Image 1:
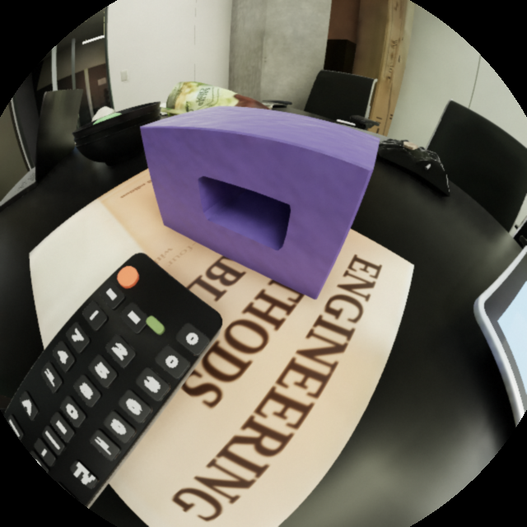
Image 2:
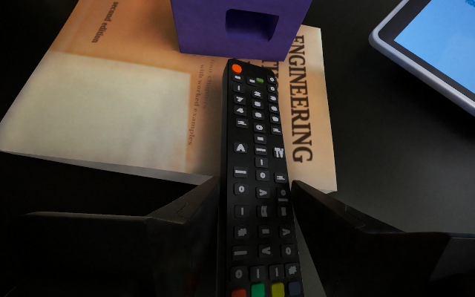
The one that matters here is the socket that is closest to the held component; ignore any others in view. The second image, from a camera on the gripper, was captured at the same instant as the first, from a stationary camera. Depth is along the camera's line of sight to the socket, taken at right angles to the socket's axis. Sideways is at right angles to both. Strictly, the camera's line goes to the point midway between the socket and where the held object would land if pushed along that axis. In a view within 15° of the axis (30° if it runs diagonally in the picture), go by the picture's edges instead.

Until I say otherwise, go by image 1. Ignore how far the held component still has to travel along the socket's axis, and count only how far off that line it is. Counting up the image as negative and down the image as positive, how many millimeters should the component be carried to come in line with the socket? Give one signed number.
-7 mm
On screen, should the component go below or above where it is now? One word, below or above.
above
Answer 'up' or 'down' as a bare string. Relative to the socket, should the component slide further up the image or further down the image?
up
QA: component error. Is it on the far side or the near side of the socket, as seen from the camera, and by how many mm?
Far side, 12 mm
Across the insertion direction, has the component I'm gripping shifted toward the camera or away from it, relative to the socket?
It has shifted away from the camera.
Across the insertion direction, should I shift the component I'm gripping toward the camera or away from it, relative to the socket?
I should shift it toward the camera.
